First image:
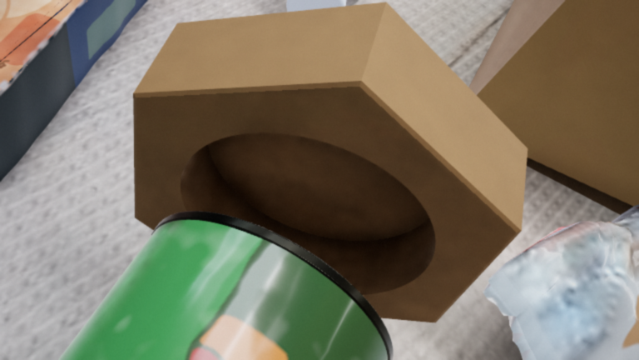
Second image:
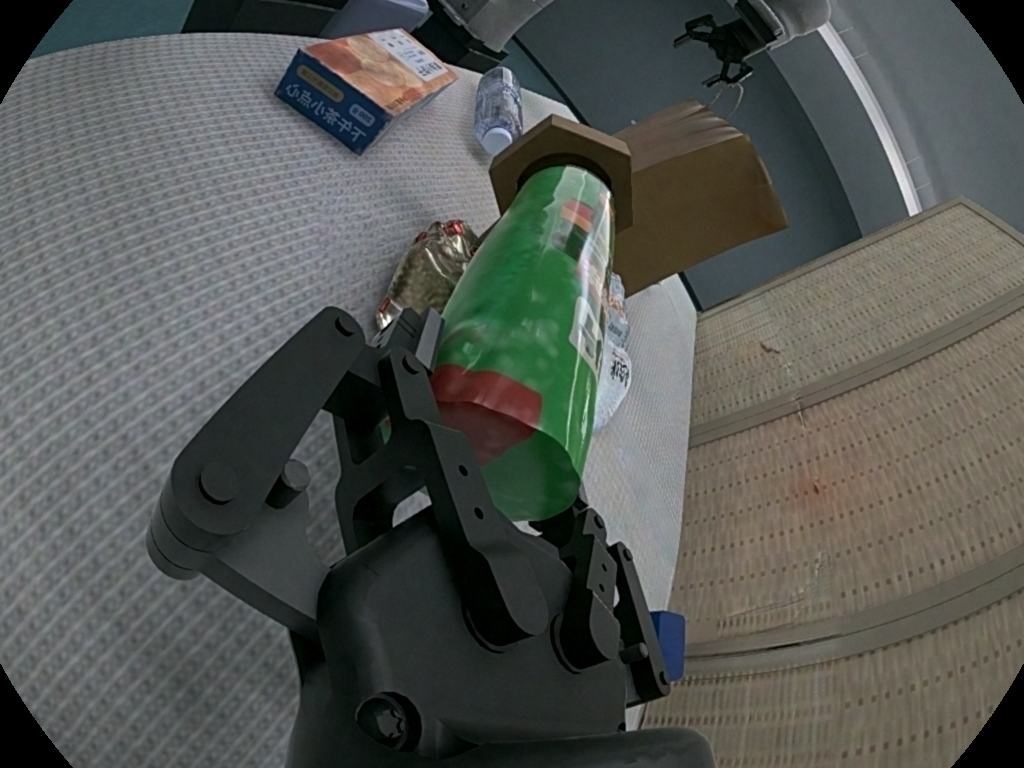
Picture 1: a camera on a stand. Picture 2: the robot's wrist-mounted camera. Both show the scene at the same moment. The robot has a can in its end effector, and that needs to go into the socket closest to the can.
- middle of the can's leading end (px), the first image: (268, 303)
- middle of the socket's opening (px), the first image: (304, 225)
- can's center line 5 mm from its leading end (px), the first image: (259, 319)
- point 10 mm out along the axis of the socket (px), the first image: (294, 254)
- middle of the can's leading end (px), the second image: (565, 211)
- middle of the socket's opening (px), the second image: (564, 197)
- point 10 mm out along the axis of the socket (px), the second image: (564, 203)
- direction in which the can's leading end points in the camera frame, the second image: [0.24, -0.71, 0.66]
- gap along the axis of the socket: 28 mm
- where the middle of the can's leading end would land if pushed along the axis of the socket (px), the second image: (564, 193)
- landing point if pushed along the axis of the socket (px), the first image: (297, 218)
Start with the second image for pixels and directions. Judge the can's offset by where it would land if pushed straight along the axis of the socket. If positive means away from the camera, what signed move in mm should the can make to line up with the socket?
+3 mm
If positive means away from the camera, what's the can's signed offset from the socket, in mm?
-3 mm
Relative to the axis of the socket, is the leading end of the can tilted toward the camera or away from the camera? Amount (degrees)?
away, 8 degrees
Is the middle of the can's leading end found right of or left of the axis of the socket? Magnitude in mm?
0 mm
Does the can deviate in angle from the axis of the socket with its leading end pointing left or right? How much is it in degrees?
right, 8 degrees
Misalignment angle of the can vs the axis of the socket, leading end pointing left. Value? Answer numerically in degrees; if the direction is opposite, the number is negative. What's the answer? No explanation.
-8
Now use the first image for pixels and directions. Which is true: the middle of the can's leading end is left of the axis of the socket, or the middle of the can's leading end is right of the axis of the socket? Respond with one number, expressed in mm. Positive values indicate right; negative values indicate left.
-2
